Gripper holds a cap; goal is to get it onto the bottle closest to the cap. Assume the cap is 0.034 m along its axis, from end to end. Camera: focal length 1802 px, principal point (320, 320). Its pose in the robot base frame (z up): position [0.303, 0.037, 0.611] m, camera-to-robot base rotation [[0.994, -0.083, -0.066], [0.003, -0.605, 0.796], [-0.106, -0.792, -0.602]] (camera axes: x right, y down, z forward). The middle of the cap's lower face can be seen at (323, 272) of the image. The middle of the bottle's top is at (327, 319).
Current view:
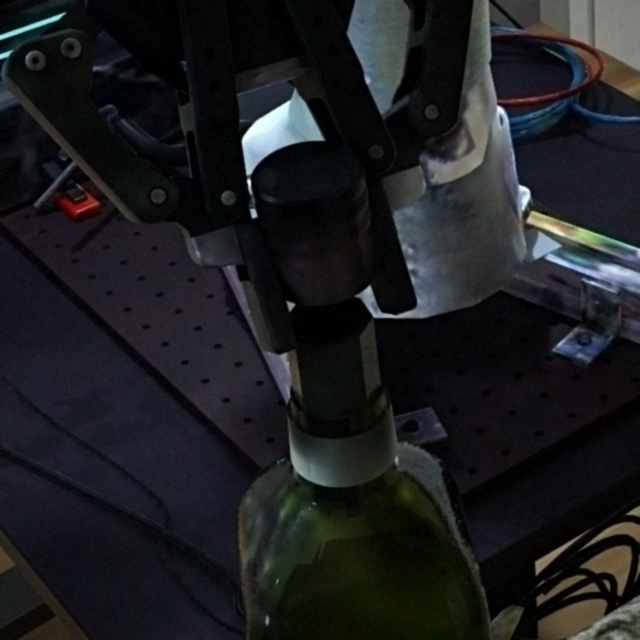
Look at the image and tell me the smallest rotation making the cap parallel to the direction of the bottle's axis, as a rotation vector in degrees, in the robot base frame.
[0, 2, 0]
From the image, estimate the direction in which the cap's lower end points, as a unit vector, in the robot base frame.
[0.03, 0.01, -1.00]
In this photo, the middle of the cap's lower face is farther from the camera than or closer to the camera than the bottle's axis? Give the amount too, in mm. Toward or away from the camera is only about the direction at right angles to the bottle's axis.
Farther, 3.5 mm
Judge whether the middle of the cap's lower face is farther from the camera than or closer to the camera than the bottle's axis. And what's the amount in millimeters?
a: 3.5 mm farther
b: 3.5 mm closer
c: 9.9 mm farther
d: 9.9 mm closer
a
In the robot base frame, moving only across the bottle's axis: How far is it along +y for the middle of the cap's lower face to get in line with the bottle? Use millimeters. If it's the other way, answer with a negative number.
-3.6
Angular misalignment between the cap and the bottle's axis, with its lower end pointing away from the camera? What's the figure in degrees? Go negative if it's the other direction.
0
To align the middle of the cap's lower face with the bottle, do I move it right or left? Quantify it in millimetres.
Left, 0.5 mm
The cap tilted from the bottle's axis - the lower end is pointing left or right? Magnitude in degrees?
Right, 2 degrees
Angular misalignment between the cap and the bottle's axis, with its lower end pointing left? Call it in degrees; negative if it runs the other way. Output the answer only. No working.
-2
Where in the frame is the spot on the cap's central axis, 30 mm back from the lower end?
(308, 183)
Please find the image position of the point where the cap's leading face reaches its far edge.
(319, 240)
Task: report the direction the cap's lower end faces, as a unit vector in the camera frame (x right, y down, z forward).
[0.14, 0.78, 0.61]
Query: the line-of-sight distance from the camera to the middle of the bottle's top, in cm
51.0 cm
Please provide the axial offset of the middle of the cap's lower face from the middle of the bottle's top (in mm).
14.0 mm
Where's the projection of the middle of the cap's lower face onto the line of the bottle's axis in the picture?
(322, 279)
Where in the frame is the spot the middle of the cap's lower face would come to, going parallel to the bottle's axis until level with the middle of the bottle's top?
(328, 311)
